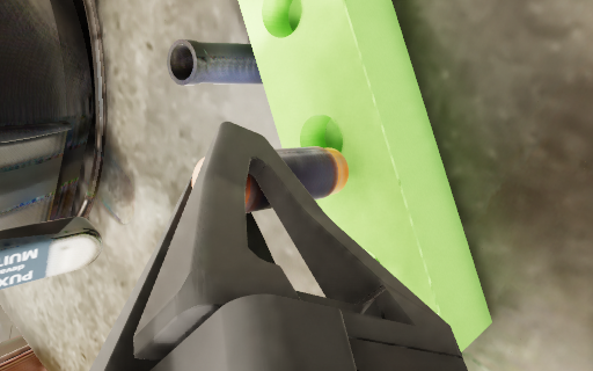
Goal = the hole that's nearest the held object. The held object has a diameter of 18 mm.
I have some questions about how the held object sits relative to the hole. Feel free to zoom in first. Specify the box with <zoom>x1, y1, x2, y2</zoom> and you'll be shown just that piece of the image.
<zoom>220, 50, 450, 280</zoom>
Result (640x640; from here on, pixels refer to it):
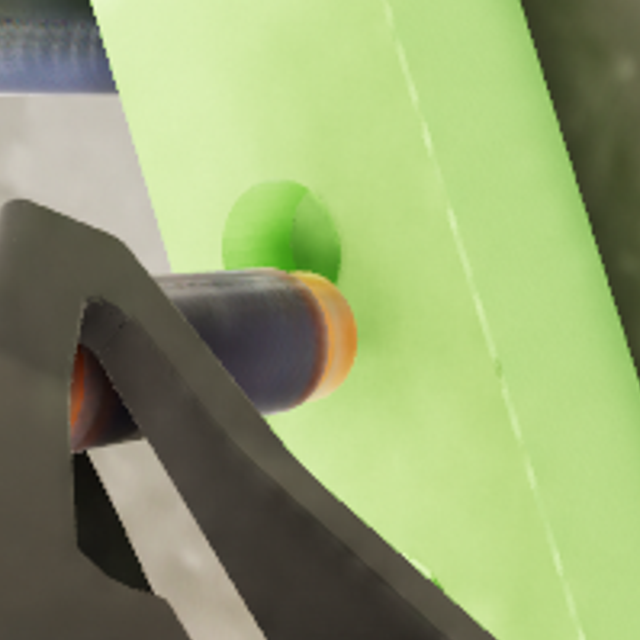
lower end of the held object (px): x=304, y=336
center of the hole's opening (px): x=279, y=252
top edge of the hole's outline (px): x=266, y=179
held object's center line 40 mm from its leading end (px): x=95, y=362
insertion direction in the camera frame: [0.62, -0.15, 0.77]
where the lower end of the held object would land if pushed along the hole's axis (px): x=340, y=328
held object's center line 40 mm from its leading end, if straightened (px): x=90, y=384
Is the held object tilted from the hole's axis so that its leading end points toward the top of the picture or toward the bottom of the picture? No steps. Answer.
down
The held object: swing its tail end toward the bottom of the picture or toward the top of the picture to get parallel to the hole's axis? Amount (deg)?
down, 3°
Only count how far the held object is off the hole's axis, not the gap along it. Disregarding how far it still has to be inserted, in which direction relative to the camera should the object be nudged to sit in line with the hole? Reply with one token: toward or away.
away
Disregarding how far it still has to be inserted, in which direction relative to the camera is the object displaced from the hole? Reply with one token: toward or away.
toward
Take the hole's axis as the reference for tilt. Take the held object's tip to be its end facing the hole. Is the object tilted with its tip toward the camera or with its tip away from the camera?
It's tilted 2° with its tip away from the camera.
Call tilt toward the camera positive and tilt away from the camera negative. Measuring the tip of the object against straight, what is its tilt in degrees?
-2°
